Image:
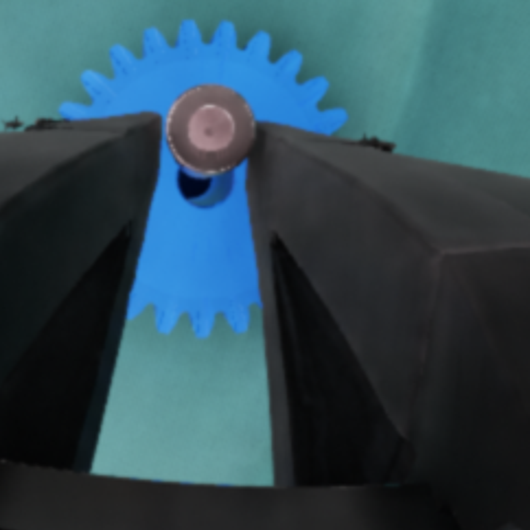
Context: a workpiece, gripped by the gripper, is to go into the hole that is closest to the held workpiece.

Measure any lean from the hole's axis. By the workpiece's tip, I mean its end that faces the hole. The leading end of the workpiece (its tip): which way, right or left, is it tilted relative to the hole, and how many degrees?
Right, 5°
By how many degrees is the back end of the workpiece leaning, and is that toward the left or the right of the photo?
5°, toward the left.
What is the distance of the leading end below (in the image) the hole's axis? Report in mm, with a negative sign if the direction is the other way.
-6
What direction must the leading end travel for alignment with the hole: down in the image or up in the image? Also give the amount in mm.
Down, 6 mm
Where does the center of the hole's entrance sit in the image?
[206, 178]
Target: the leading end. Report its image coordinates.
[202, 149]
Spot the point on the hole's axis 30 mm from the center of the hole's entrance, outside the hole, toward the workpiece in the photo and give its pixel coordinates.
[222, 180]
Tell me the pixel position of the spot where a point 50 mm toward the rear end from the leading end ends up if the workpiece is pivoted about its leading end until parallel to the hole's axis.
[241, 135]
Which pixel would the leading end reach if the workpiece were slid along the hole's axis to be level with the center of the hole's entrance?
[191, 153]
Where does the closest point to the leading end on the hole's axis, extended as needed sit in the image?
[219, 180]
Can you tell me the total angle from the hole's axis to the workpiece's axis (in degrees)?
5°
